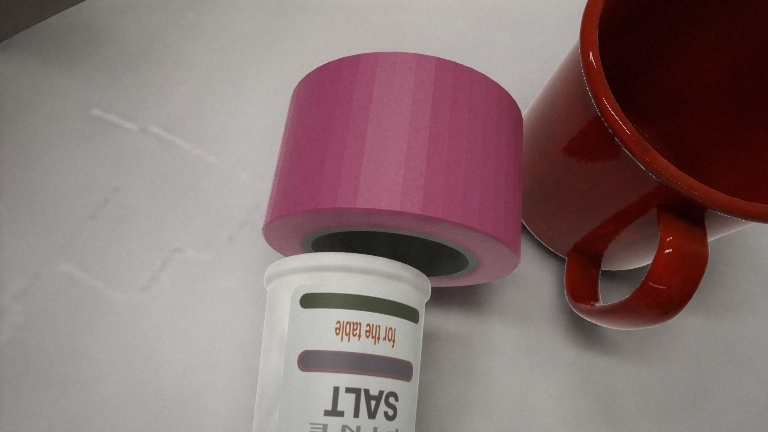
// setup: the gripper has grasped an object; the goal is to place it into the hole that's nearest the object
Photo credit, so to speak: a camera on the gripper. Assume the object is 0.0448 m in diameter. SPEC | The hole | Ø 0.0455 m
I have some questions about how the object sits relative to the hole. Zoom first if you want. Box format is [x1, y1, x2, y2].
[150, 22, 560, 432]
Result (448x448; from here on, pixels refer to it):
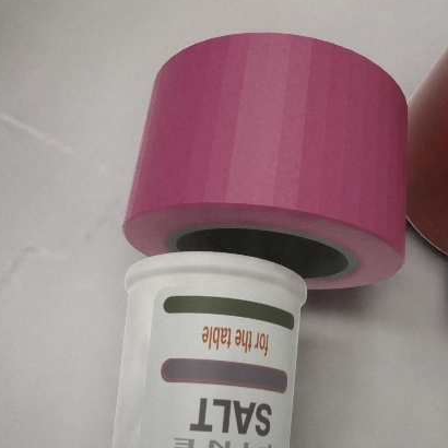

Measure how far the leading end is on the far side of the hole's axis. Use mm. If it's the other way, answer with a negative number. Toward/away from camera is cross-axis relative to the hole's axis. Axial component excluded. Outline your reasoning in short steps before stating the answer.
Leading end at (217, 280), hole at (261, 257)
Gap along the axis ≈ 8.8 mm
Pushed straight in, it lands at (222, 247)
Its miss has a component of 4.7 px to the near side
Scale that way ≈ 1.03 px/mm
Offset = 4.7 / 1.03 = 4.6 mm
Answer: -4.6

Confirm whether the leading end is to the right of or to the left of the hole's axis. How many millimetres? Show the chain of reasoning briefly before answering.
Leading end at (217, 280), hole at (261, 257)
Gap along the axis ≈ 8.8 mm
Pushed straight in, it lands at (222, 247)
Its miss has a component of 39.8 px left
Scale that way ≈ 3.83 px/mm
Offset = 39.8 / 3.83 = 10.4 mm
Answer: Left, 10.4 mm

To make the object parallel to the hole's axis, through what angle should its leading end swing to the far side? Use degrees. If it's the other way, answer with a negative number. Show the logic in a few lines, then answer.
If it were straight, the object would be seen about 78° from end-on
It's seen about 73° from end-on
Its back end leans 78 - 73 = 5° to the near side, so its leading end points to the far side
Answer: -5

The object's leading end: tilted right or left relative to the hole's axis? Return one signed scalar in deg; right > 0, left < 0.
-3
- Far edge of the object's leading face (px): (217, 303)
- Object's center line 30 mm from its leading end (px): (204, 407)
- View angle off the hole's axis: 75°
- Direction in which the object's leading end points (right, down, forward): [0.07, -0.91, 0.42]
